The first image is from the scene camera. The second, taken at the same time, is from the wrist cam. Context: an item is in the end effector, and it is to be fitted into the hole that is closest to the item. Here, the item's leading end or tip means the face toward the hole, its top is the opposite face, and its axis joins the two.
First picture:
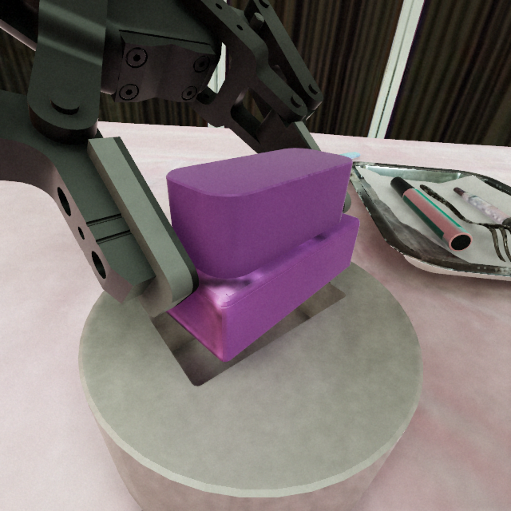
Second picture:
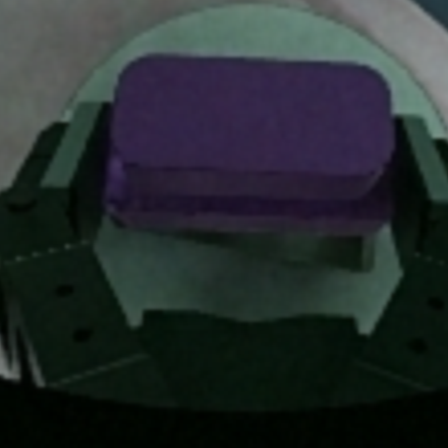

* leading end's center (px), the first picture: (264, 281)
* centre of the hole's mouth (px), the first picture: (254, 303)
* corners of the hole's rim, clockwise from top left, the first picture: (146, 314), (287, 256), (347, 295), (195, 388)
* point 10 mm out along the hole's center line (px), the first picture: (256, 281)
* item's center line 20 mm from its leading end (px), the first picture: (268, 226)
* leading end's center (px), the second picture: (249, 167)
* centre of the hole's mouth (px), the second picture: (255, 186)
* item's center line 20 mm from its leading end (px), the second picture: (252, 141)
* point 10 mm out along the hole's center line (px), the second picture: (257, 175)
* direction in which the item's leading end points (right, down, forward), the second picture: [-0.07, 0.43, 0.90]
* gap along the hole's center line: 10 mm
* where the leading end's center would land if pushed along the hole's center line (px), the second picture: (248, 179)
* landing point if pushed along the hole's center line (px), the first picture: (262, 304)
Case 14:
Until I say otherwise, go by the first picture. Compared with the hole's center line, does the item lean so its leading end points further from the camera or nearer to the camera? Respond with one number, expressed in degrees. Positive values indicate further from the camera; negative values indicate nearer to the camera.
-1
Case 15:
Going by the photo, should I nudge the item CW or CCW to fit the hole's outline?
Nudge it 8° CW.
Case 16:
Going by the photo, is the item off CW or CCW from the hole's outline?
It's off 8° CCW.
